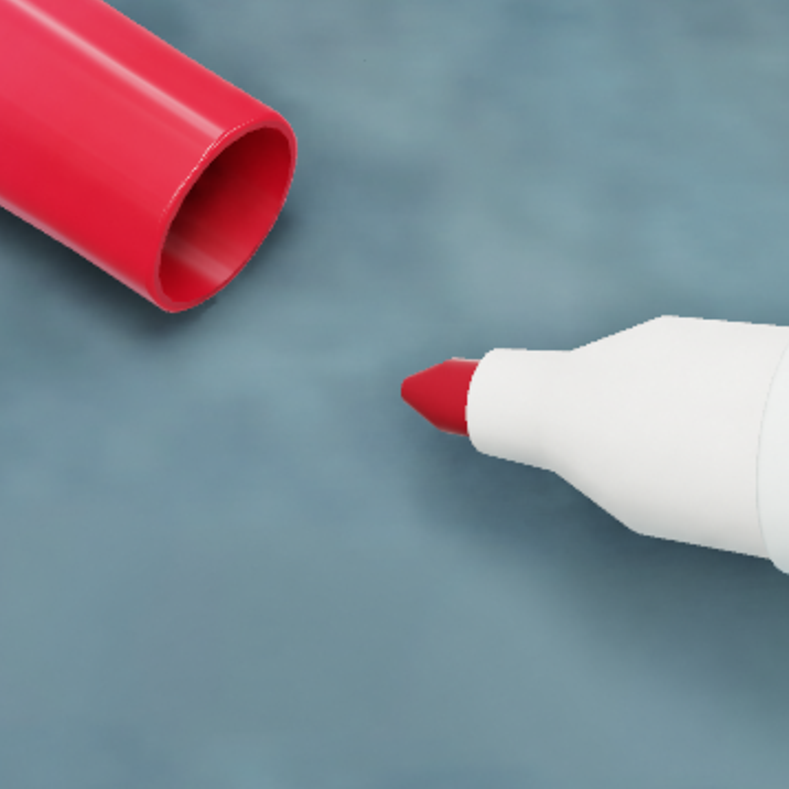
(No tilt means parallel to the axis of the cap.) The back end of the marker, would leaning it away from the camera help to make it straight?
Yes
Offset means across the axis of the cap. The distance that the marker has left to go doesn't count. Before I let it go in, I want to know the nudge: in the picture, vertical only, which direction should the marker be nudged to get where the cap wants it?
Up
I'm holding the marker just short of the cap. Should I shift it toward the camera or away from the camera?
I should shift it away from the camera.
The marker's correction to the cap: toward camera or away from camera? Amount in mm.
Away from camera, 4.6 mm.
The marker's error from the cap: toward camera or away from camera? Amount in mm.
Toward camera, 4.6 mm.
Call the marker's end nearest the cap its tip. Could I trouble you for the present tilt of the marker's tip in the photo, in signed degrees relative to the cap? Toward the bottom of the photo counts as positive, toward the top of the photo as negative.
+21°
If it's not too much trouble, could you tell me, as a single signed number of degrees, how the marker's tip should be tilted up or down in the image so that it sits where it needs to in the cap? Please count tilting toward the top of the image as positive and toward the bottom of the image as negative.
+21°
